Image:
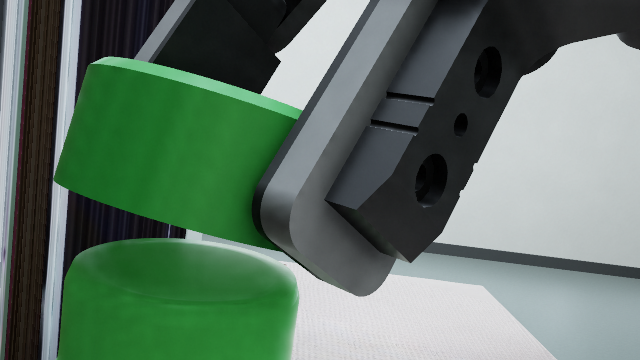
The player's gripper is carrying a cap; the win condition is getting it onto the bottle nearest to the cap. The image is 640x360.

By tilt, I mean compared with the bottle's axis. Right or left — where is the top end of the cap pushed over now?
It is pushed over to the right.
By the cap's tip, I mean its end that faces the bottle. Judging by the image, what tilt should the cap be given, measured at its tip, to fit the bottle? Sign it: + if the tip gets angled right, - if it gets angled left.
10°
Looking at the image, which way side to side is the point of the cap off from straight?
Left
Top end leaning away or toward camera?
away
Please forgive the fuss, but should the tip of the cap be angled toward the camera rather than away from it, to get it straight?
No
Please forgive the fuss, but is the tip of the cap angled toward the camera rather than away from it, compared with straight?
Yes
